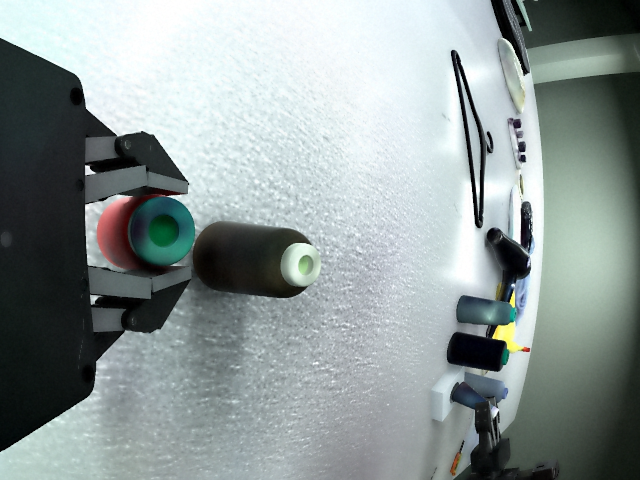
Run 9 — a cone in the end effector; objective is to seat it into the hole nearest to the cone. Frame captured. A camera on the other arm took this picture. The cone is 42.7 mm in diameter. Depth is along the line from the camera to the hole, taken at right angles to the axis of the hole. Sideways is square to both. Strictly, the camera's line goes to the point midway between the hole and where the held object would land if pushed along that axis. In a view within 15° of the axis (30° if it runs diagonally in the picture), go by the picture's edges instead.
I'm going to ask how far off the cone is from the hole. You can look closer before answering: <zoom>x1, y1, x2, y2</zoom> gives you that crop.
<zoom>410, 340, 510, 440</zoom>
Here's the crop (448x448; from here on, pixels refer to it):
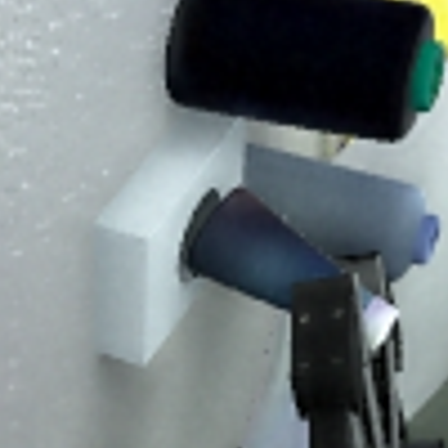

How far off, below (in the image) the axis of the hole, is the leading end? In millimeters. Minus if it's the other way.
-5.9

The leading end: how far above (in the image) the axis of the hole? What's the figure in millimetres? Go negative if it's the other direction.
5.9

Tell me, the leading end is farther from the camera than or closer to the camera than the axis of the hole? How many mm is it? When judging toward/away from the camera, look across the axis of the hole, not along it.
Unclear from this view: probably between 21.0 mm closer and 5.0 mm farther. A closer look or another angle would help.
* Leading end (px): (213, 226)
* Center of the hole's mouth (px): (200, 236)
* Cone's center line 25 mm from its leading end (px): (260, 255)
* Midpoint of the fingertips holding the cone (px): (337, 273)
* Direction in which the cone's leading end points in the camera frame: [-0.60, -0.29, 0.74]
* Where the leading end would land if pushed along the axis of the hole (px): (198, 222)
